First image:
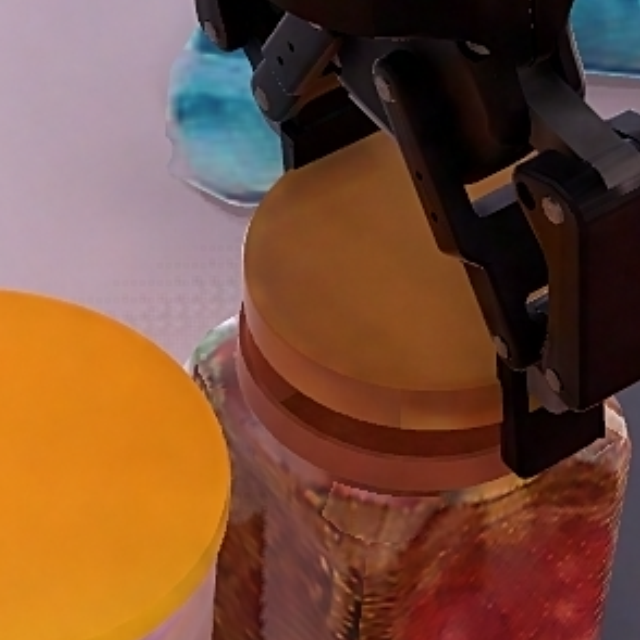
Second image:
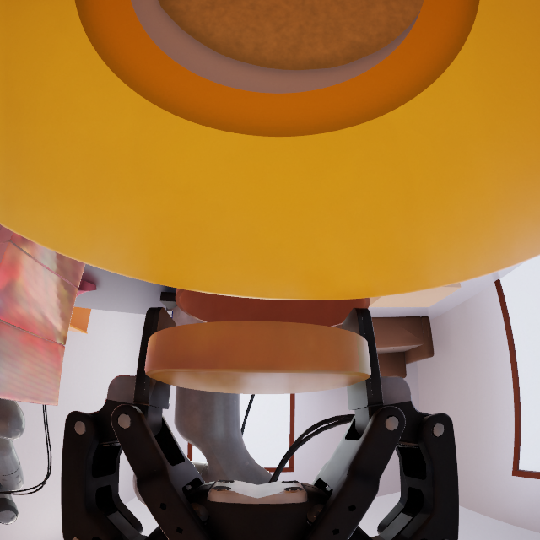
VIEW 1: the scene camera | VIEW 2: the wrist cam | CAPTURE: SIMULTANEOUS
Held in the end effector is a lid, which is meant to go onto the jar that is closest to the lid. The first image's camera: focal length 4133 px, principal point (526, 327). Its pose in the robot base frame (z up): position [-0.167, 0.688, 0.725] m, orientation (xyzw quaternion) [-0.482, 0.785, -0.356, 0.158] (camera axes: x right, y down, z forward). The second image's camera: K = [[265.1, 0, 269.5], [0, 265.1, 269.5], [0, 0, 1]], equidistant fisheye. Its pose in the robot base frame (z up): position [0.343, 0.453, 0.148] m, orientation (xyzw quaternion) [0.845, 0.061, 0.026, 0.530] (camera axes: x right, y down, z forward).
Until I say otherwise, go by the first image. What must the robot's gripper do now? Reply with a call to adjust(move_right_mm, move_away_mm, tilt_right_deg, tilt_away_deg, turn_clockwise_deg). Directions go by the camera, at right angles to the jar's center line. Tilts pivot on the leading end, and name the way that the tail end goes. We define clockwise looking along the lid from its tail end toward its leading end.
adjust(-3.2, 3.7, 5, 2, 0)
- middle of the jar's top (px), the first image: (414, 335)
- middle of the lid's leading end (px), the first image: (434, 290)
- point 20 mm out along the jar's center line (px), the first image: (421, 266)
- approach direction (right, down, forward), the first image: [-0.09, 0.71, 0.70]
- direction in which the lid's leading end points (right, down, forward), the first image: [-0.01, 0.69, 0.72]
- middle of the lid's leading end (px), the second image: (258, 356)
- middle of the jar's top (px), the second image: (272, 312)
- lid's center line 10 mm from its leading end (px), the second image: (257, 383)
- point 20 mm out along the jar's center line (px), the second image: (271, 364)
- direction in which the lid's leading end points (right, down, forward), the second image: [-0.01, -0.86, 0.51]
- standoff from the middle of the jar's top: 17 mm
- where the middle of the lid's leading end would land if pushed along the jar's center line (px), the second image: (259, 312)
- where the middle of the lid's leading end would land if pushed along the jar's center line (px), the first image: (428, 349)

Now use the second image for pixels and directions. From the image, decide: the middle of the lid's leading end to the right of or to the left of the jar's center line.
left

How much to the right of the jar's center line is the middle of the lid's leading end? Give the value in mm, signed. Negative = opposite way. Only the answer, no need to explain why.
-5
